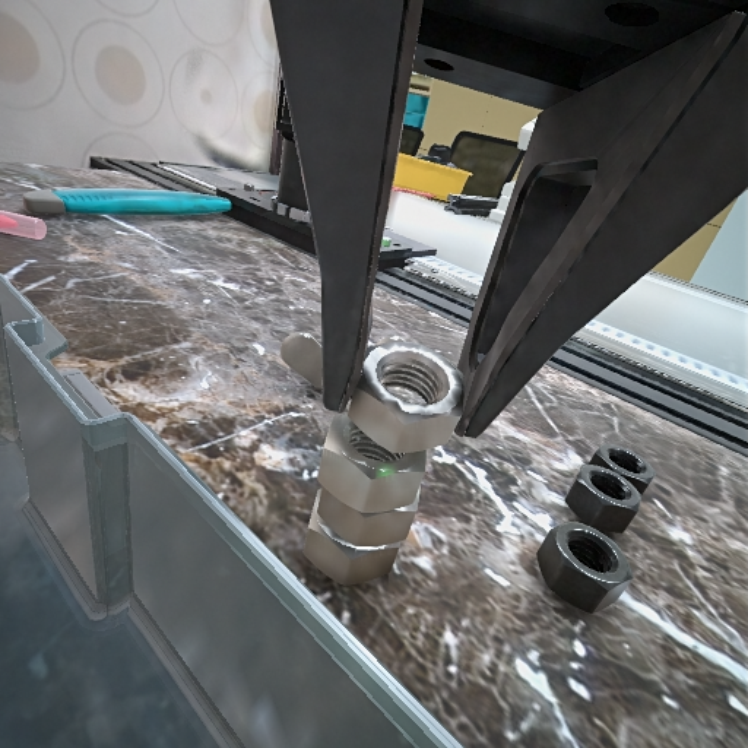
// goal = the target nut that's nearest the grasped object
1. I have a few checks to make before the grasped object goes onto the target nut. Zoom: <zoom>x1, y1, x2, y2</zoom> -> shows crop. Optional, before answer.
<zoom>220, 300, 470, 550</zoom>
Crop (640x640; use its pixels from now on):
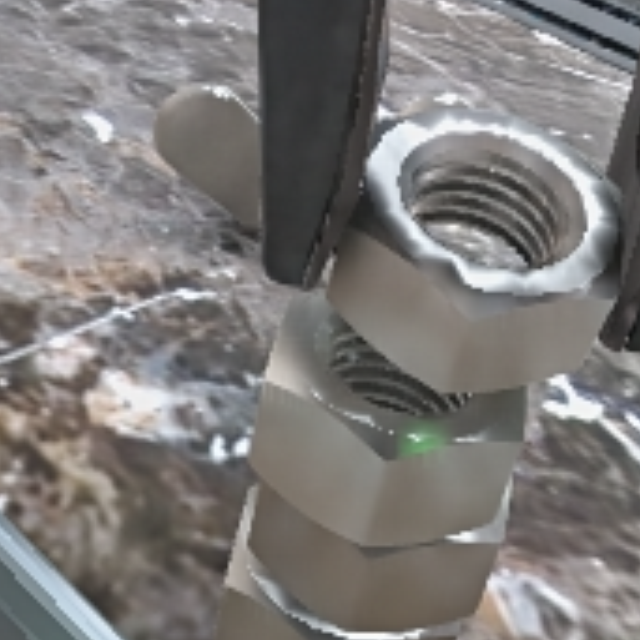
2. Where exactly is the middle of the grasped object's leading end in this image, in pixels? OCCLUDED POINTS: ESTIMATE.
(459, 288)
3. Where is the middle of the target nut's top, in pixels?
(404, 354)
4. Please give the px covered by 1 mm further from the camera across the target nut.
6.3
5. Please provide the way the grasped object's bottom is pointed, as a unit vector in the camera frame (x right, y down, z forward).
[-0.21, 0.71, 0.68]
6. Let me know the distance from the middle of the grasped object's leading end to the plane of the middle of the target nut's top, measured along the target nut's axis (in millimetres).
6
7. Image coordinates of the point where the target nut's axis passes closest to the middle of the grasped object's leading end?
(418, 304)
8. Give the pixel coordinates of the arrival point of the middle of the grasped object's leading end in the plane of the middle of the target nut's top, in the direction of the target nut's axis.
(444, 336)
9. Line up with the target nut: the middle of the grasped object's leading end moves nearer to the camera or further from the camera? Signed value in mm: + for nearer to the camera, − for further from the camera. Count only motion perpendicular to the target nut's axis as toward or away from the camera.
+5
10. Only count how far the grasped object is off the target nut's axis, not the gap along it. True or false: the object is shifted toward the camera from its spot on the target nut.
False
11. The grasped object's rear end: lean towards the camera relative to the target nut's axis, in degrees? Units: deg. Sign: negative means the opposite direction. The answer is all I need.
+15
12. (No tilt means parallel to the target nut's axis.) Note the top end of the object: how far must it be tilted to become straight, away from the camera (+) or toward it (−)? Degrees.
15°
